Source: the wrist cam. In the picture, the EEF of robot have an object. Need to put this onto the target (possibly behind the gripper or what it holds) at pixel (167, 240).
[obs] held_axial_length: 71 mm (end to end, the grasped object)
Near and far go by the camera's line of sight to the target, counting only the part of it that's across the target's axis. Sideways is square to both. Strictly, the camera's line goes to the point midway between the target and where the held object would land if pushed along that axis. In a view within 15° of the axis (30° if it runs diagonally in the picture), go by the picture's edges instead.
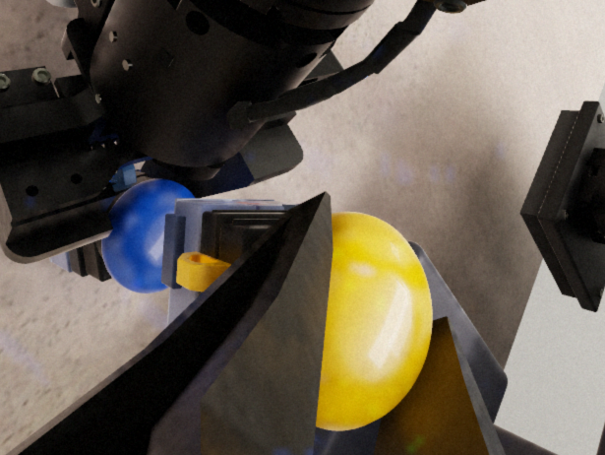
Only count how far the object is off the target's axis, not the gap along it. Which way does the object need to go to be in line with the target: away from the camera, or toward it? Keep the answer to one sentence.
It needs to go away from the camera.

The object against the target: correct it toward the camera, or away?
away

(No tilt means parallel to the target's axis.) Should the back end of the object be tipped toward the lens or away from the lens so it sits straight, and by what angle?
Away from the lens, 12.6°

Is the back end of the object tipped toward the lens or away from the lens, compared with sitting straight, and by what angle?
Toward the lens, 12.6°

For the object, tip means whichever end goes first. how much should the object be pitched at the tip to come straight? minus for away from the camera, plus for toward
+12.6°
